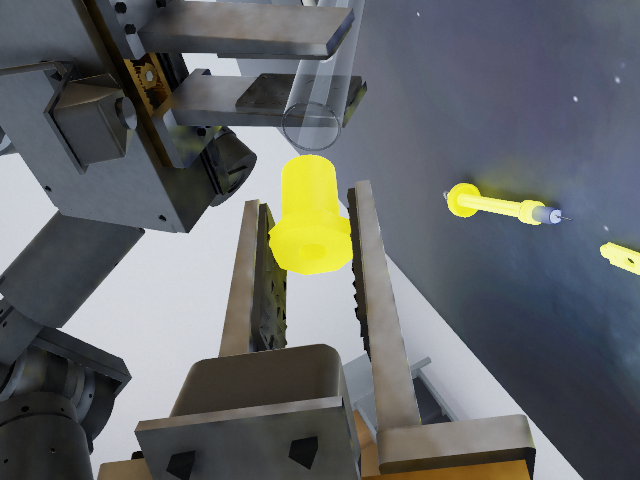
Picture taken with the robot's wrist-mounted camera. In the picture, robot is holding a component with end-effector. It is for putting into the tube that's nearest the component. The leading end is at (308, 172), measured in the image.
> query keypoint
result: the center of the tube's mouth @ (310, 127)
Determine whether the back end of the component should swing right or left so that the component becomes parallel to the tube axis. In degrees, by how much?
13° left
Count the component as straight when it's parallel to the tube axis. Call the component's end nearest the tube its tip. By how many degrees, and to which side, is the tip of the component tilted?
13° to the left
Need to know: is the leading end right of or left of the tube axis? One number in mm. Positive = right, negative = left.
+2.4
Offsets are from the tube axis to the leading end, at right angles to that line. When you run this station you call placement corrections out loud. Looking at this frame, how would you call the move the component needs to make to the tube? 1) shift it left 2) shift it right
1
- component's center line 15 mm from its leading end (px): (310, 212)
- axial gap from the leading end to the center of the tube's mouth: 17.8 mm
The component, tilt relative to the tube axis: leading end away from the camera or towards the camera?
towards
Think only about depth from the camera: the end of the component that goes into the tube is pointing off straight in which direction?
Toward the camera
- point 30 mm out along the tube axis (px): (295, 190)
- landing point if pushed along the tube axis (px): (316, 136)
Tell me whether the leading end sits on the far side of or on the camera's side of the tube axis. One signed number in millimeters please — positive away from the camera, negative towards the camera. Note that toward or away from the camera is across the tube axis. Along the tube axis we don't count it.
+2.8
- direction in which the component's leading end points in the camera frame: [-0.06, -0.82, 0.57]
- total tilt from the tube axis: 15°
